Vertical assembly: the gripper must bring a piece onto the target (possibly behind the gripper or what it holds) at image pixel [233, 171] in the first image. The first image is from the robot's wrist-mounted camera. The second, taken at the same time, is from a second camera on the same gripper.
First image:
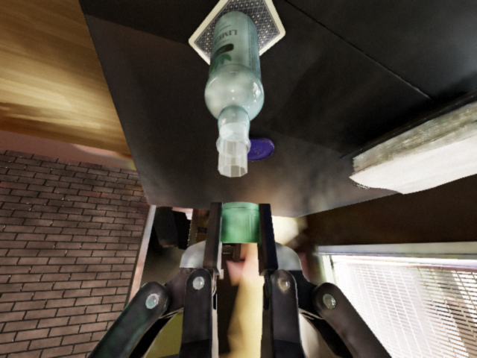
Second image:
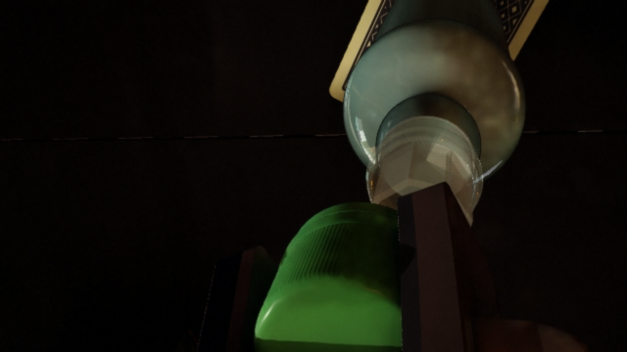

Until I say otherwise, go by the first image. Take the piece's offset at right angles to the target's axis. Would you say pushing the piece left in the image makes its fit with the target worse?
No
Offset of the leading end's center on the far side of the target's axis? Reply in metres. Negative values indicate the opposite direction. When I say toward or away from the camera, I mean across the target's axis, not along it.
0.007
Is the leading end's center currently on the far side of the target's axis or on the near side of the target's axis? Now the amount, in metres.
Far side, 0.007 m
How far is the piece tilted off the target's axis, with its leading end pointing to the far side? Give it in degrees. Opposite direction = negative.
-1
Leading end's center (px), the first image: (240, 206)
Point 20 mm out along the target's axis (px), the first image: (232, 199)
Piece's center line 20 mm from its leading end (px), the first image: (239, 238)
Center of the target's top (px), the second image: (417, 226)
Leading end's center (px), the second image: (364, 270)
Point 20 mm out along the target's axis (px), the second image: (410, 284)
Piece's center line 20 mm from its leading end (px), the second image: (345, 347)
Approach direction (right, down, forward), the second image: [0.20, -0.41, 0.89]
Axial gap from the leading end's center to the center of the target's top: 0.023 m
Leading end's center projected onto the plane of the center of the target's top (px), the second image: (379, 206)
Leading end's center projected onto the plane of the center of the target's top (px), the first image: (240, 175)
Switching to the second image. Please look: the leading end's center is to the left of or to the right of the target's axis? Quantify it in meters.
Left, 0.008 m
